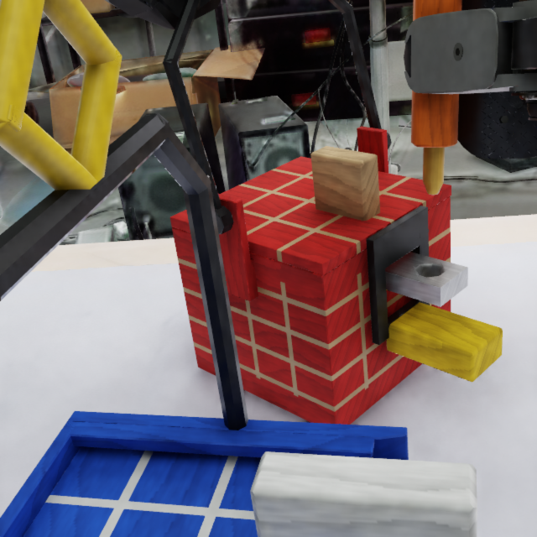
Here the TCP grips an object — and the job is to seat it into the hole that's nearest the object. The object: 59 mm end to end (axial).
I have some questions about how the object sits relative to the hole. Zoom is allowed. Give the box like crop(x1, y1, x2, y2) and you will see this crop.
crop(247, 90, 537, 380)
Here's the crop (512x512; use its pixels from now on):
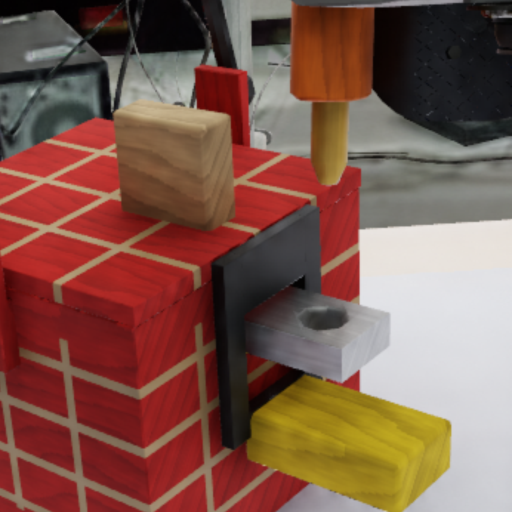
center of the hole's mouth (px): [322, 317]
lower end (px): [328, 184]
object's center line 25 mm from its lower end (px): [331, 39]
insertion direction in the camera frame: [0.11, 0.89, 0.45]
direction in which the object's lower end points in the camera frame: [0.03, 0.97, 0.26]
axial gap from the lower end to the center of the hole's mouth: 22.6 mm
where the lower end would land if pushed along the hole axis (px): [330, 298]
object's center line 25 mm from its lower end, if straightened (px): [325, 45]
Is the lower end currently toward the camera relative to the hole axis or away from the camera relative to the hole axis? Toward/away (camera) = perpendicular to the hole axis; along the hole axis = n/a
away
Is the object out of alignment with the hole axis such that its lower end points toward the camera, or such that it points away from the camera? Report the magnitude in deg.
toward, 13°
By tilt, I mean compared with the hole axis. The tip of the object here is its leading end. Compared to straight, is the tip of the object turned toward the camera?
Yes
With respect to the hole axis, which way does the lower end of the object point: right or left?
left
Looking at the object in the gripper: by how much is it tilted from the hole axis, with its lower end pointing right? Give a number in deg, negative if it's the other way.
-2
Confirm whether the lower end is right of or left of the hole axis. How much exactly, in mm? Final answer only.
right, 1.4 mm
